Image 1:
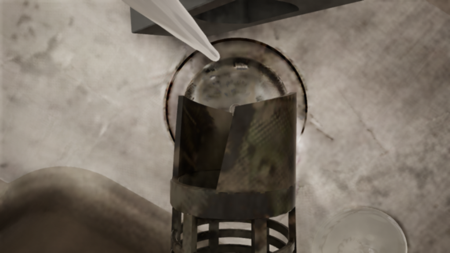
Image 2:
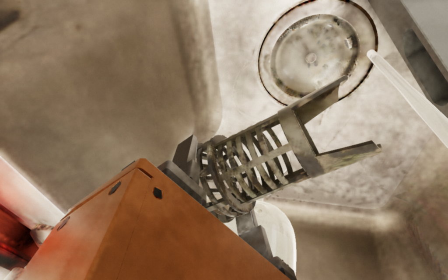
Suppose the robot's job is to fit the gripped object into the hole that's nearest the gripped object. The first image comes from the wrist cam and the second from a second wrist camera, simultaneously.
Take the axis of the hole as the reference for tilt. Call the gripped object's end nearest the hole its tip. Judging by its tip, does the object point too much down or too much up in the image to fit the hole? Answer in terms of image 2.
up
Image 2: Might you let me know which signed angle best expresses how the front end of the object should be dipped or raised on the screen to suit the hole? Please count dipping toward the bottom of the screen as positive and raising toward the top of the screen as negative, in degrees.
+4°
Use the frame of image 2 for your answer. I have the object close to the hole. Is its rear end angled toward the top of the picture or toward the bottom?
Bottom
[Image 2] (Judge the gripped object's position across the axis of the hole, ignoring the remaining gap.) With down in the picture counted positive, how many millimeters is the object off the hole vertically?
11.9 mm
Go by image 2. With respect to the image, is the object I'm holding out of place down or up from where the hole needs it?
down
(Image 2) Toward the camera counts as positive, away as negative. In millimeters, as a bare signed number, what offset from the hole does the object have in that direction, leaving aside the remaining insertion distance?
26.5
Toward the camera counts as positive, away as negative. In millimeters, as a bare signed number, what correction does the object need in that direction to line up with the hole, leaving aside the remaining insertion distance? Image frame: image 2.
-26.5
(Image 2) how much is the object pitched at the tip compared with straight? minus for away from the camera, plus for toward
-8°
